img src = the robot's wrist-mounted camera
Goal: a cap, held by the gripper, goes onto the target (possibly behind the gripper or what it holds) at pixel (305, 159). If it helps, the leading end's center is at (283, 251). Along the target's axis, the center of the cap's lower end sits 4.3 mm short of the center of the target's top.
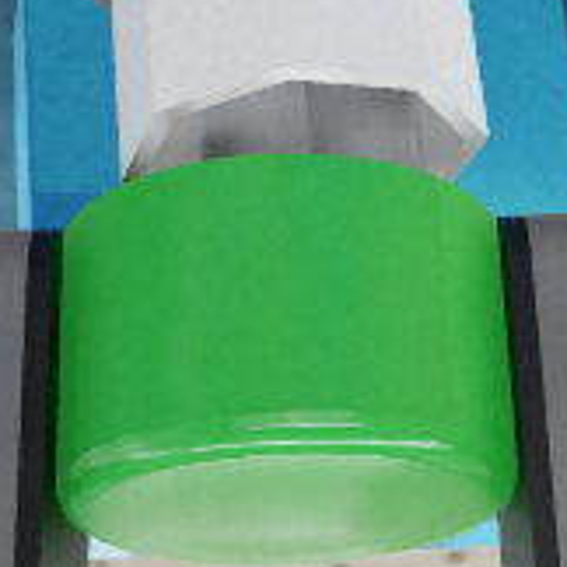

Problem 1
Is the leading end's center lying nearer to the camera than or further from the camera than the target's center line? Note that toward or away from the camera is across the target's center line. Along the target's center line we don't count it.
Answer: Further

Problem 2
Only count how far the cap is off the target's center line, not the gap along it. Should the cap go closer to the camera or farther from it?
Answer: Closer

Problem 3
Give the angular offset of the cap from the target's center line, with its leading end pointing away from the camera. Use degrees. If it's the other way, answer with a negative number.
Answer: -1

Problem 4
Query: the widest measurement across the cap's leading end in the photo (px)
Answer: 438 px

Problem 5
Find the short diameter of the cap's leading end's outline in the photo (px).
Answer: 176 px

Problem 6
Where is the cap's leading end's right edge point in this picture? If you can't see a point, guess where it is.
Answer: (499, 242)

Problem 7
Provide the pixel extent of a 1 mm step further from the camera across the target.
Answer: 6.8

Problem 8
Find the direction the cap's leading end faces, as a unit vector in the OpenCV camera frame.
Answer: [-0.06, -0.91, 0.40]

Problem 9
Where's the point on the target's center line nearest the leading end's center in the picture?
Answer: (311, 215)

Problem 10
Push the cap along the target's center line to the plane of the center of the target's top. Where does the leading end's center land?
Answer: (277, 196)
